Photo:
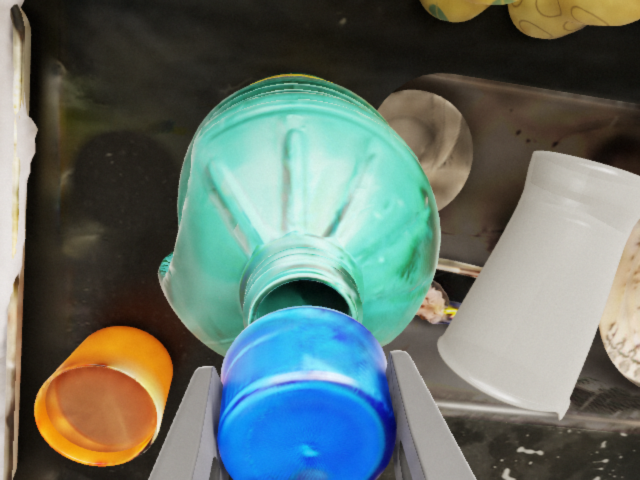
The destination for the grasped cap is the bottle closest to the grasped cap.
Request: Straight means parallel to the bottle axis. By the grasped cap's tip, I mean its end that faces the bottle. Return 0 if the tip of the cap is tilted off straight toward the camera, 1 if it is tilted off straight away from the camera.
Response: 0

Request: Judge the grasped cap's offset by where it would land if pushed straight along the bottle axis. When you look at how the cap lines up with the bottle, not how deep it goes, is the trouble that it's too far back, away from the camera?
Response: Yes

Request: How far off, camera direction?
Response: 1.9 mm too far from the camera.

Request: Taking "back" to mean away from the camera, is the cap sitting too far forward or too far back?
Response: too far back
